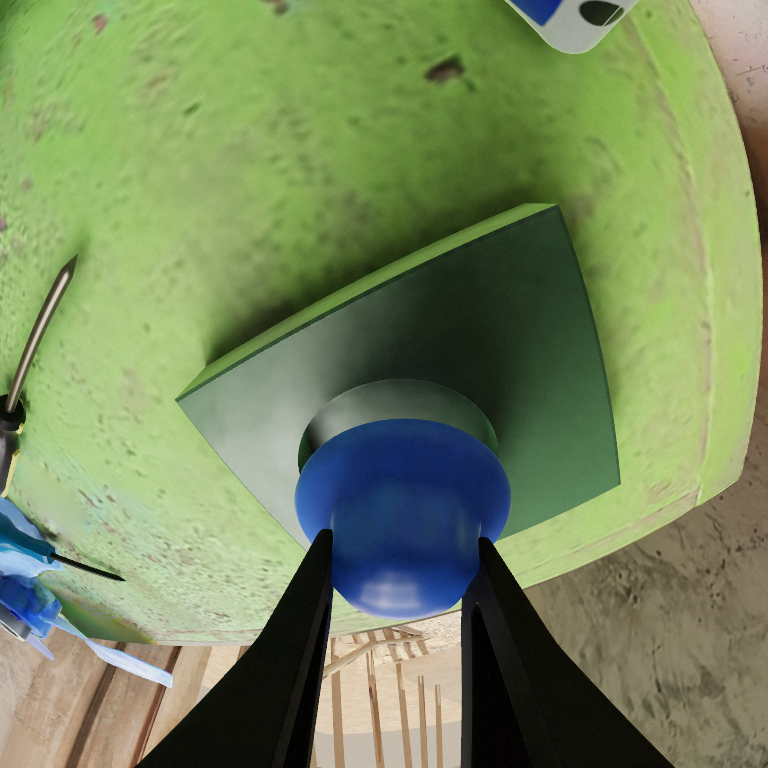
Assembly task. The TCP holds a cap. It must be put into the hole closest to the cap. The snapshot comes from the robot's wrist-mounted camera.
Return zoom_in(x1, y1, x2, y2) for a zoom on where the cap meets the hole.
zoom_in(200, 250, 610, 660)
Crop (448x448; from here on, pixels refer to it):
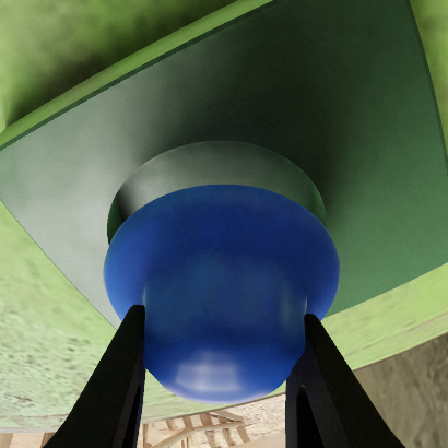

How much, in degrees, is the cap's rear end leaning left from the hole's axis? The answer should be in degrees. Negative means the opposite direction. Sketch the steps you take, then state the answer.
Leading end at (221,283)
20 mm back along its center line: (222,351)
If it were straight, that would be at (226,350)
The difference has a component of 4.2 px left
At about 4.94 px/mm, that's 4.2 / 4.94 = 0.9 mm
Its rear end leans asin(0.9 / 20) = 3° that way, so its leading end points right
Answer: 3

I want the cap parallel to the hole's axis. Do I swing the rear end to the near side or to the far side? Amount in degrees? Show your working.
If it were straight, the cap would be seen about 46° from end-on
It's seen about 46° from end-on
Its rear end leans 46 - 46 = 0°
Answer: 0°

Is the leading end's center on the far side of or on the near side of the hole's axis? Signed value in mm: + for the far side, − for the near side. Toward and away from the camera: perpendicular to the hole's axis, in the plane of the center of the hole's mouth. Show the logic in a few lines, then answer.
Leading end at (221,283), hole at (217,240)
Gap along the axis ≈ 16.3 mm
Pushed straight in, it lands at (219,240)
Its miss has a component of 0.5 px to the near side
Scale that way ≈ 2.83 px/mm
Offset = 0.5 / 2.83 = 0.2 mm
Answer: -0.2
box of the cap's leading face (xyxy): [105, 184, 337, 349]
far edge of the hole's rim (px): (222,312)
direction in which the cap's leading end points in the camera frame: [0.04, -0.45, 0.89]
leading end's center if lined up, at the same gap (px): (220,283)
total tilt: 2°
